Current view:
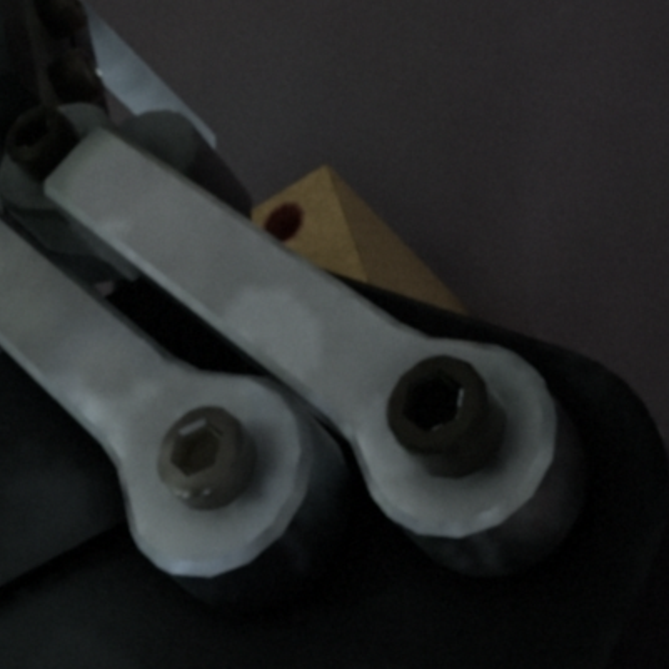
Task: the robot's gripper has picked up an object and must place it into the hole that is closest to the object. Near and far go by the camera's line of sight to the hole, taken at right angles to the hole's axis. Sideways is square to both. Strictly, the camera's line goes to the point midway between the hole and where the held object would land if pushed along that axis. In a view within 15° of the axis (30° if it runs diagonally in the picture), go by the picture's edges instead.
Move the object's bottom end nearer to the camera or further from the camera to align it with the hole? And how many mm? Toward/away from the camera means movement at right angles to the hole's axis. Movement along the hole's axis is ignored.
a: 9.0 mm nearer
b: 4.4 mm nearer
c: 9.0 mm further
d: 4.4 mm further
b
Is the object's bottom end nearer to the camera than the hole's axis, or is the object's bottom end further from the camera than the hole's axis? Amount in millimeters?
4.4 mm further
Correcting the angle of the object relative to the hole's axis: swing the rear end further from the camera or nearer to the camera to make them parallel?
further
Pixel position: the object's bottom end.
(199, 148)
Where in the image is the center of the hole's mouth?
(283, 223)
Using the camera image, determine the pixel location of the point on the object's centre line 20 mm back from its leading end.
(138, 87)
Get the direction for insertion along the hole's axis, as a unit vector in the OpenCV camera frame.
[0.55, 0.59, 0.59]
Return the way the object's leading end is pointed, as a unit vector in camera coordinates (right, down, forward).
[0.44, 0.51, 0.74]
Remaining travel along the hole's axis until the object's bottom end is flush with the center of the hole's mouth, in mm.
20.0 mm
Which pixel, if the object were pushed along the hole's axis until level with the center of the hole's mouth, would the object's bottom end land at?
(267, 212)
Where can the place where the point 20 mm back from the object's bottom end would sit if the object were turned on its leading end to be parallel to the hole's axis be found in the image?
(124, 76)
